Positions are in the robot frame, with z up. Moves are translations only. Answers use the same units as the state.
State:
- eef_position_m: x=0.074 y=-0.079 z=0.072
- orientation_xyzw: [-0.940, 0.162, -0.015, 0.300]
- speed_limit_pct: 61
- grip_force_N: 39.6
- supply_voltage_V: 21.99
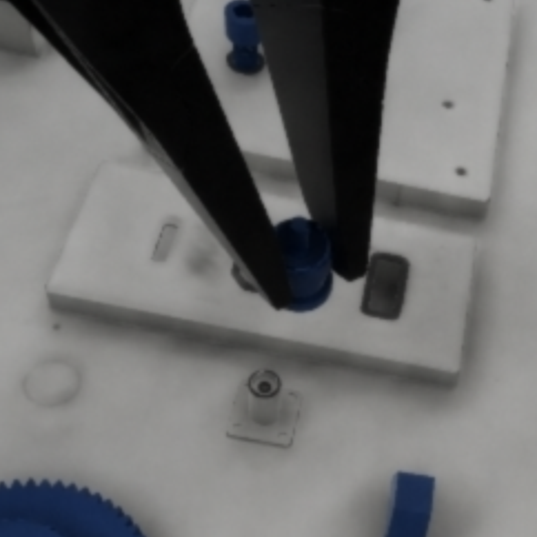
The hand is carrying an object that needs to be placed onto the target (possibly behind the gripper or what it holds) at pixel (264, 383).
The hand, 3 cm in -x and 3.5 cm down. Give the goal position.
x=0.044 y=-0.079 z=0.037
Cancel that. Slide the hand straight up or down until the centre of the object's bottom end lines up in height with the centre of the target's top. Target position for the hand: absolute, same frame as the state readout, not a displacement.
x=0.074 y=-0.079 z=0.032
